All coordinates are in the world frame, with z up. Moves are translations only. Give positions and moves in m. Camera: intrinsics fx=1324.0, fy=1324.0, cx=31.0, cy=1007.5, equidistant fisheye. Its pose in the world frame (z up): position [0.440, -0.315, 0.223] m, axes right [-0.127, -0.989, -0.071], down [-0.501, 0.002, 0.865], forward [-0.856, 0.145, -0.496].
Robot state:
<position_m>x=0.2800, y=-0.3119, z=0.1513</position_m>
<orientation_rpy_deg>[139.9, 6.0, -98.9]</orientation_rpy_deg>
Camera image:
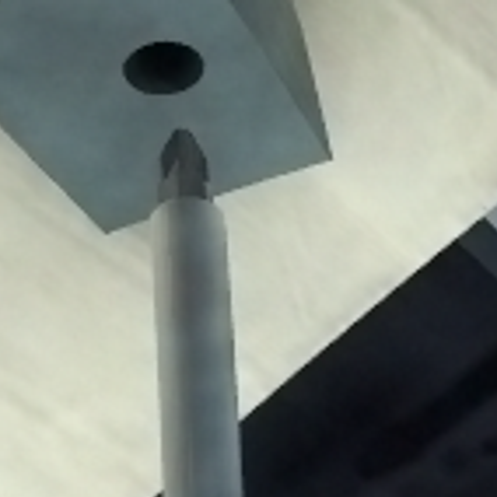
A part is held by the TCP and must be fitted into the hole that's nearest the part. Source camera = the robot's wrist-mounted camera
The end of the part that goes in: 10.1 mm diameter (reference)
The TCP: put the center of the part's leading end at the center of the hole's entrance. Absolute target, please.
x=0.2831, y=-0.3099, z=0.1318

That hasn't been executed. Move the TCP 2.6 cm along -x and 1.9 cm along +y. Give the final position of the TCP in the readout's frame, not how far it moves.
x=0.2540, y=-0.2929, z=0.1513
